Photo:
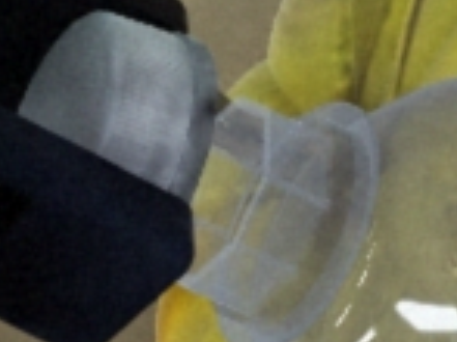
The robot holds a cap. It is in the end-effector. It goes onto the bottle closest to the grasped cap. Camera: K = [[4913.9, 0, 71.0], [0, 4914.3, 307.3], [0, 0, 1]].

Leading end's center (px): (153, 162)
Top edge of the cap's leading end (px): (200, 40)
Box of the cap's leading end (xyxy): [90, 39, 219, 285]
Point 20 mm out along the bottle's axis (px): (64, 123)
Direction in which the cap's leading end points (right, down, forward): [0.87, 0.31, 0.37]

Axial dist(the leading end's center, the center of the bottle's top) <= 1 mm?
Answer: No
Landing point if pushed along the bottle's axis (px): (212, 188)

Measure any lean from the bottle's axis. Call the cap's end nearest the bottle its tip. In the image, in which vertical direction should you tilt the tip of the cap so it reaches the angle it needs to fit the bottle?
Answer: Down

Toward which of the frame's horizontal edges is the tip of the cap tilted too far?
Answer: Toward the top edge

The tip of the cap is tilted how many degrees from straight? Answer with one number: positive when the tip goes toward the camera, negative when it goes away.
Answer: +2°

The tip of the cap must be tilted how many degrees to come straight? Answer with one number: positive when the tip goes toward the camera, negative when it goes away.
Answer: -2°
